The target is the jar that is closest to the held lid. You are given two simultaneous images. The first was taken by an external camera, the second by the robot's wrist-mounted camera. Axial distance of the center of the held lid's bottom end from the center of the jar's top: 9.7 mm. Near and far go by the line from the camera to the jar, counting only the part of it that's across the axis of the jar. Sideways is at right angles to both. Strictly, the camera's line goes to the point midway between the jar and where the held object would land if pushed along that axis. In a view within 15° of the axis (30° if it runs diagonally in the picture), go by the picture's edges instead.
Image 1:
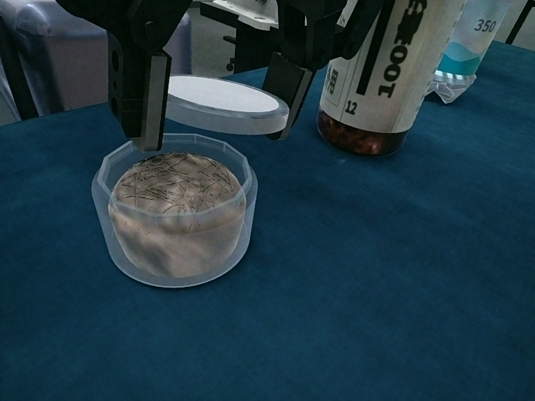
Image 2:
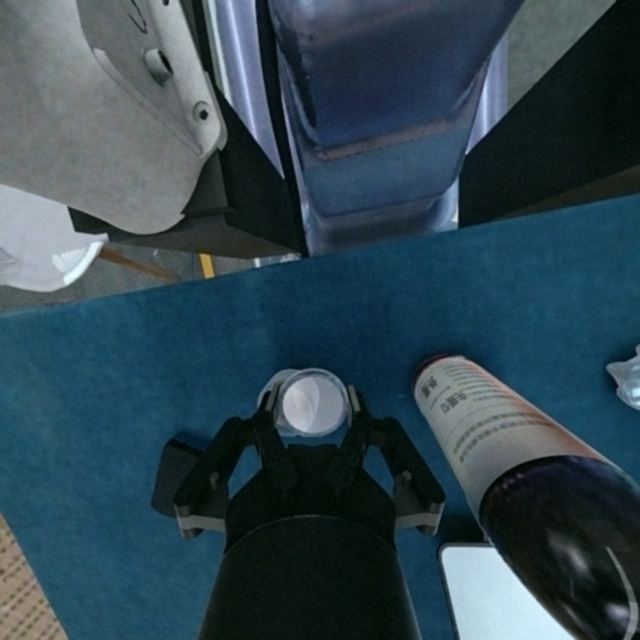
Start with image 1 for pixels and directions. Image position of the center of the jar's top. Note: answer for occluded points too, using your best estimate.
(178, 167)
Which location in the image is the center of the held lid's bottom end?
(218, 108)
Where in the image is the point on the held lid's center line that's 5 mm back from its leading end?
(219, 97)
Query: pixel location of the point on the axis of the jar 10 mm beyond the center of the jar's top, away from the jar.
(177, 144)
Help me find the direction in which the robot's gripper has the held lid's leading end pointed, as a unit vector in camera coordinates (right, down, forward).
[-0.21, 0.85, 0.49]
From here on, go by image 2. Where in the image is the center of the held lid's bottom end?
(313, 401)
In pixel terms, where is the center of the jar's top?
(284, 412)
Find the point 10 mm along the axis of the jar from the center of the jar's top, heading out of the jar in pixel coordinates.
(281, 418)
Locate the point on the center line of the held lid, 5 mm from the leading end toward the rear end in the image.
(313, 404)
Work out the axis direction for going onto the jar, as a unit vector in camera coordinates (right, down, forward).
[0.14, -0.21, 0.97]
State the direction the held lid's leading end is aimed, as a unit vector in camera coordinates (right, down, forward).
[-0.03, -0.14, 0.99]
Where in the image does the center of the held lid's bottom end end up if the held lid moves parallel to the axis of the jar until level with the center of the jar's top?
(314, 395)
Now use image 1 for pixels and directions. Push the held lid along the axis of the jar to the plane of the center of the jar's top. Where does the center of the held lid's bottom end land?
(217, 128)
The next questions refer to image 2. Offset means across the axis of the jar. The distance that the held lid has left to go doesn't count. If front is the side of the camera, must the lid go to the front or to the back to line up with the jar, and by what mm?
To the back, 29.8 mm.
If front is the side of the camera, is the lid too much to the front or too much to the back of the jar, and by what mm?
Too much to the front, 29.8 mm.
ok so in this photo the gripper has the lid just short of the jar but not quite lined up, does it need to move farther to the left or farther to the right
farther to the left
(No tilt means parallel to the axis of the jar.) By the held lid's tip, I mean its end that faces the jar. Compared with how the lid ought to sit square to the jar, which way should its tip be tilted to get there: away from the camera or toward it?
Toward it
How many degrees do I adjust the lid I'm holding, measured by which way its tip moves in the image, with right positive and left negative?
7°
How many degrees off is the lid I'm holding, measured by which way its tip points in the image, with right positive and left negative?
-7°
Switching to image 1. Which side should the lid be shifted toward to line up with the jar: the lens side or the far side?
the lens side
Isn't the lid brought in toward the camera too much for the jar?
No
